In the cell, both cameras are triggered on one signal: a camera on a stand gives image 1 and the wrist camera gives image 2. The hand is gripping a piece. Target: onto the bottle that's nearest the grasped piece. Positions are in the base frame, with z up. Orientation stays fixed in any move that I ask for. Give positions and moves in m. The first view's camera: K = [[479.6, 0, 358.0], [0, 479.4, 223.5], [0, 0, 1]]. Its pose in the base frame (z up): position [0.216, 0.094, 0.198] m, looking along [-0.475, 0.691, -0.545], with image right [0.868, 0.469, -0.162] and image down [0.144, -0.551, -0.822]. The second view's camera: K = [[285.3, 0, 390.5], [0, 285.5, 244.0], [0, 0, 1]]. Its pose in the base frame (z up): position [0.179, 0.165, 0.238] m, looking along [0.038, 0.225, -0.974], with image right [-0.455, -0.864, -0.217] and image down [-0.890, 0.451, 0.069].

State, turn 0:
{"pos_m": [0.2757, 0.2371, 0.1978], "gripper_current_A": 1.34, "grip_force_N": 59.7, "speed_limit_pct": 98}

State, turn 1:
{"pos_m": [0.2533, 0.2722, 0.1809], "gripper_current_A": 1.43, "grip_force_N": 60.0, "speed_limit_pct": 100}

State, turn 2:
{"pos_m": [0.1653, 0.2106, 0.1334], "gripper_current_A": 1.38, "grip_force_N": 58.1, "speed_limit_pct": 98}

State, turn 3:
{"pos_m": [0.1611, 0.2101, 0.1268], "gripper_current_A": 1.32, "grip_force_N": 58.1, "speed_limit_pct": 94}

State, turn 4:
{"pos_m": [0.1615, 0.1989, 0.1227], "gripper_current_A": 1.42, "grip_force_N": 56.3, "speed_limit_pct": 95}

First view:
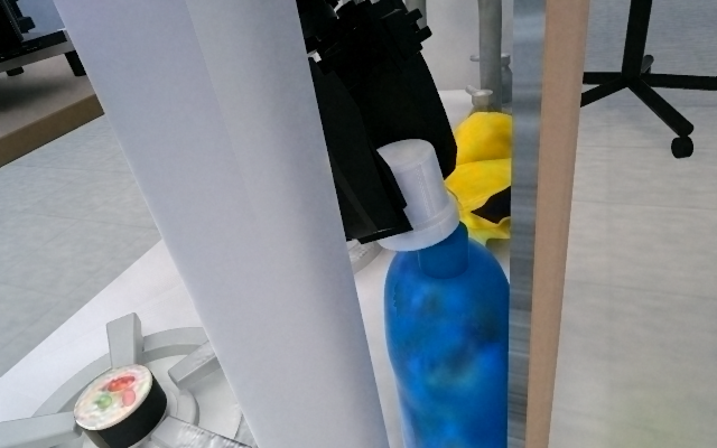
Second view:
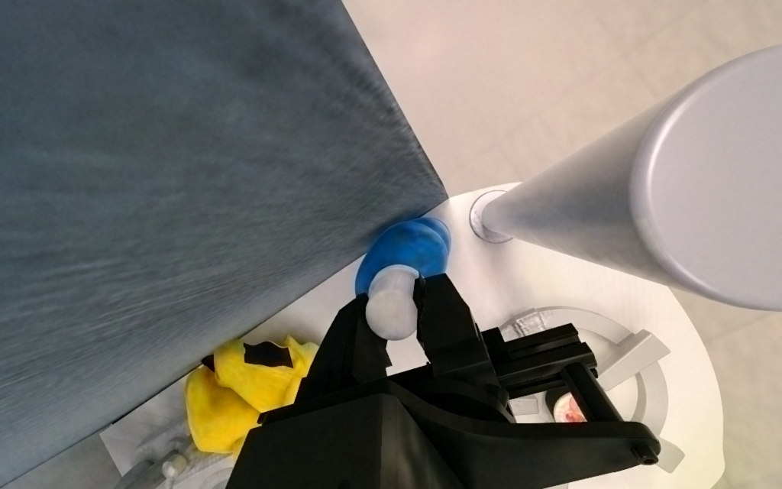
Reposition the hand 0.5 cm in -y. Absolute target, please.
[0.1615, 0.1939, 0.1227]

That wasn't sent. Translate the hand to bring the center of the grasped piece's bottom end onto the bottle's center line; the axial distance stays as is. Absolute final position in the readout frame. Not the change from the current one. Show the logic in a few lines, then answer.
Now at [0.1615, 0.1989, 0.1227]
Move by [0.0058, 0.0040, 0.0000]
x: 0.1615 + 0.0058 = 0.1673
y: 0.1989 + 0.0040 = 0.2029
z: 0.1227 + 0.0000 = 0.1227
So: [0.1673, 0.2029, 0.1227]

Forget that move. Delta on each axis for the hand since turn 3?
[0.0004, -0.0112, -0.0041]
